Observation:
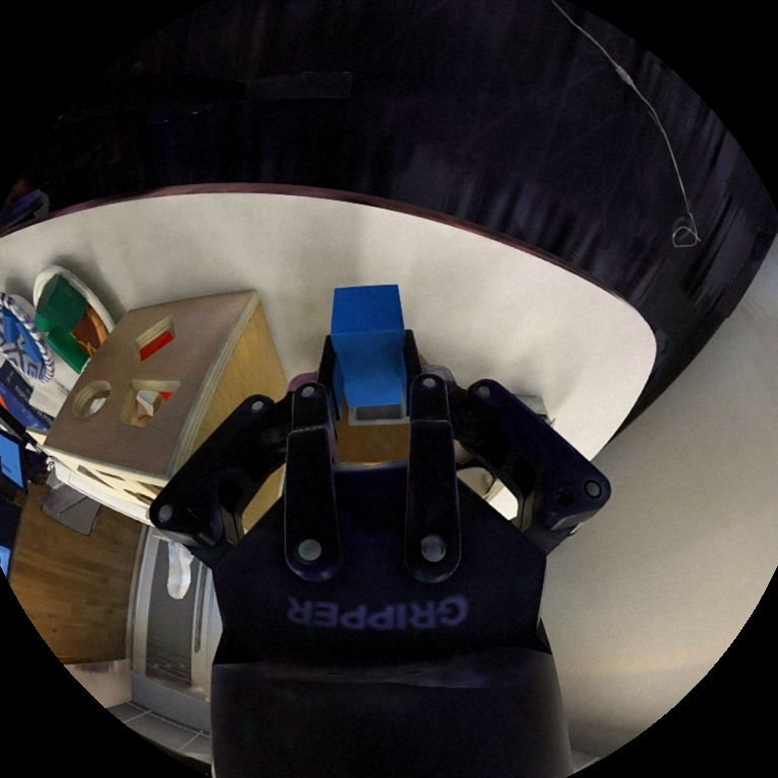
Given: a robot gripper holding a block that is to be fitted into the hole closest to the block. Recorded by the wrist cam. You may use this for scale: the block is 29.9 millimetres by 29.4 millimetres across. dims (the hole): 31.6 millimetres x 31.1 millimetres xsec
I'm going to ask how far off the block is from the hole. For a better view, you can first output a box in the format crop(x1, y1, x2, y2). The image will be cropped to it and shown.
crop(280, 240, 490, 450)
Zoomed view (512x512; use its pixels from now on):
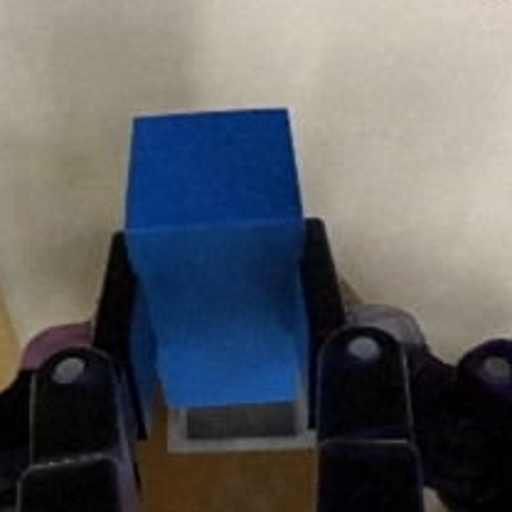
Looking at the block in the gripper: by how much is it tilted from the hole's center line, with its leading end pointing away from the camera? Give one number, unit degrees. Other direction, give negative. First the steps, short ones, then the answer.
Leading end at (228, 350)
50 mm back along its center line: (214, 202)
If it were straight, that would be at (219, 216)
The difference has a component of 14.8 px further from the camera
At about 4.18 px/mm, that's 14.8 / 4.18 = 3.5 mm
Its back end leans asin(3.5 / 50) = 4° that way, so its leading end points nearer to the camera
=> -4
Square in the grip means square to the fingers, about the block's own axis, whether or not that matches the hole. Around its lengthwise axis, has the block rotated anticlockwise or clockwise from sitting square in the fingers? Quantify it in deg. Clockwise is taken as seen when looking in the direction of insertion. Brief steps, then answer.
Across its leading end, its midline runs from (167, 354) to (289, 346)
Square in the fingers, that would run from (167, 354) to (289, 346)
So it's rolled about 0°
=> 0°
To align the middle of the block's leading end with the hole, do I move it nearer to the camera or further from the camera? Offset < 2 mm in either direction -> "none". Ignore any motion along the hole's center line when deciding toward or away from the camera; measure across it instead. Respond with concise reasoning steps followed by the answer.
Leading end at (228, 350), hole at (239, 382)
Gap along the axis ≈ 18.4 mm
Pushed straight in, it lands at (230, 384)
Its miss has a component of 1.3 px nearer to the camera
Scale that way ≈ 3.43 px/mm
Offset = 1.3 / 3.43 = 0.4 mm
=> none
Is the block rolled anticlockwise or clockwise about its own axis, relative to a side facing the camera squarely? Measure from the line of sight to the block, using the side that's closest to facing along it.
clockwise
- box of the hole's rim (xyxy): [180, 328, 302, 440]
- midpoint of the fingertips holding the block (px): (220, 262)
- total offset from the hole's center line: 2.3 mm
